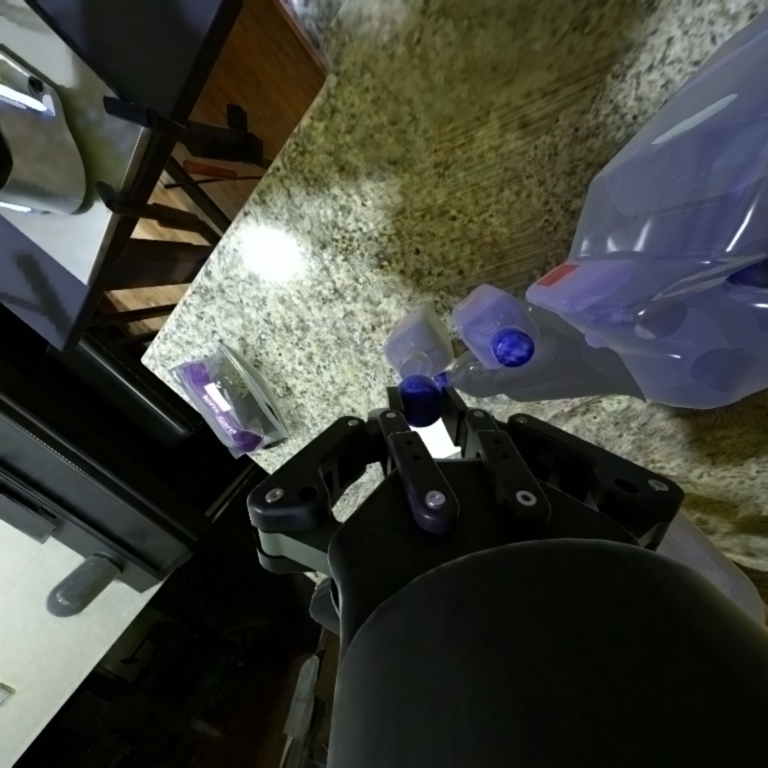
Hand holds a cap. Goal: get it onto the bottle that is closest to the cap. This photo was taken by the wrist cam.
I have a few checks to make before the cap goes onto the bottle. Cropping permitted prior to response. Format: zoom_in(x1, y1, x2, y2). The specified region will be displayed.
zoom_in(350, 300, 470, 420)
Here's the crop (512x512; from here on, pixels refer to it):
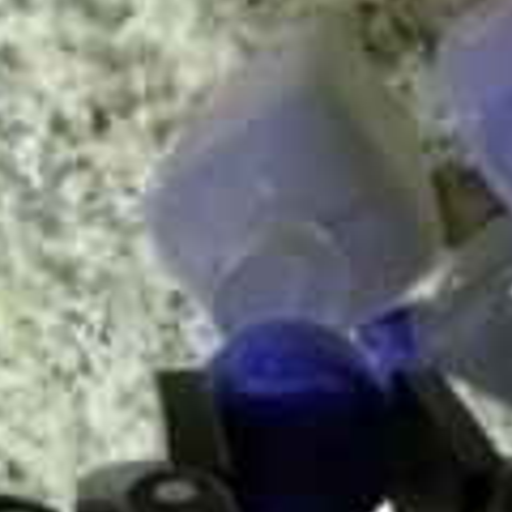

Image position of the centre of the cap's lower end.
(285, 408)

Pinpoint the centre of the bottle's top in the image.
(275, 311)

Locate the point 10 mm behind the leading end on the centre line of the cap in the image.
(295, 436)

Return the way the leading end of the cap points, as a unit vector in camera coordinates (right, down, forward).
[-0.03, -0.39, 0.92]

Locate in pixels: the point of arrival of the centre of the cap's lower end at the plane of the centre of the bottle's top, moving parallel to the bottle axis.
(298, 278)

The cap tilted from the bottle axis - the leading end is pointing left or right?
left

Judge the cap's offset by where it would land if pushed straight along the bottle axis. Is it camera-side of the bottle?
Yes.

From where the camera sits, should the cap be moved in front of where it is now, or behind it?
behind

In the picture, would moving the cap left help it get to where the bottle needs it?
Yes

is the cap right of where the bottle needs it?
yes
